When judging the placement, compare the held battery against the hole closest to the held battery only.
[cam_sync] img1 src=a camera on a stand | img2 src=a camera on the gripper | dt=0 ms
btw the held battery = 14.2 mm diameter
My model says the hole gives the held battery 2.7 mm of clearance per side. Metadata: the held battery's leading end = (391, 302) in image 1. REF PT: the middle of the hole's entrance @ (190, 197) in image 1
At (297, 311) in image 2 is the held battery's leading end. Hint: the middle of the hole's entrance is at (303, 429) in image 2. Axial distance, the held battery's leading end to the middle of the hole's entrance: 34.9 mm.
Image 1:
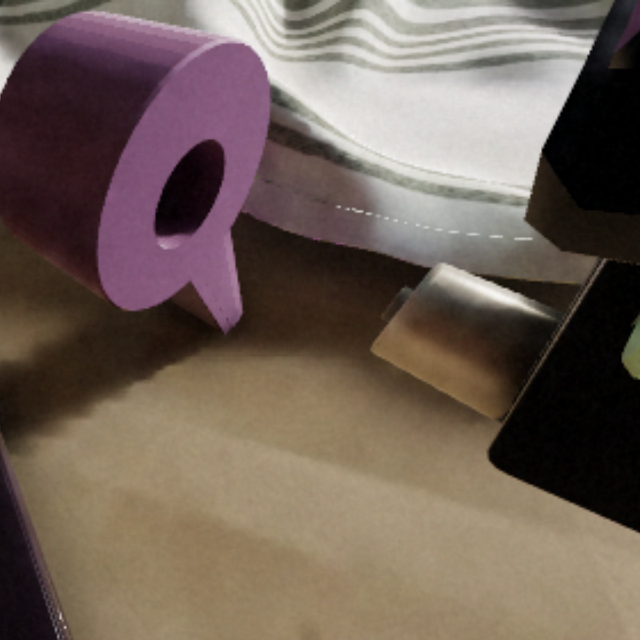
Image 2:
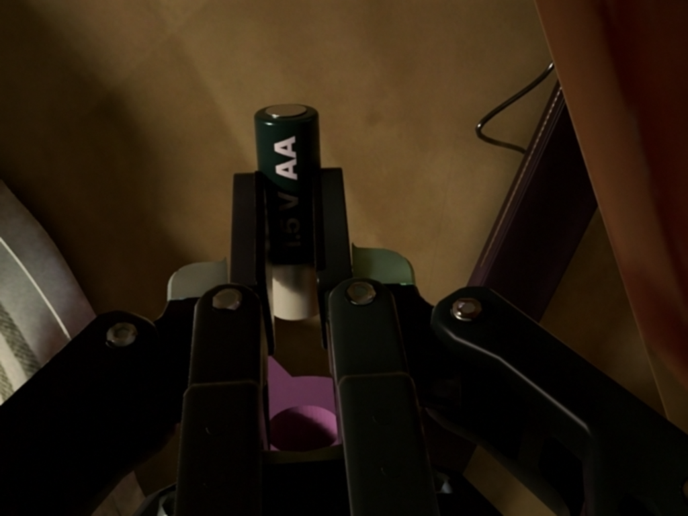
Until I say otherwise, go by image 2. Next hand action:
Move the held battery 2.1 mm closer to the camera. Then push it straight in.
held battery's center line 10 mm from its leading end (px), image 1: (474, 342)
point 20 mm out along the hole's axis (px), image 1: (296, 244)
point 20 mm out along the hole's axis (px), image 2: (299, 366)
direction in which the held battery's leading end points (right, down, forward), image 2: [0.02, 0.89, 0.45]
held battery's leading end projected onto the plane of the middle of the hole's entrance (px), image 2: (304, 423)
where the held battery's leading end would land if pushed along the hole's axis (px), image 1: (189, 208)
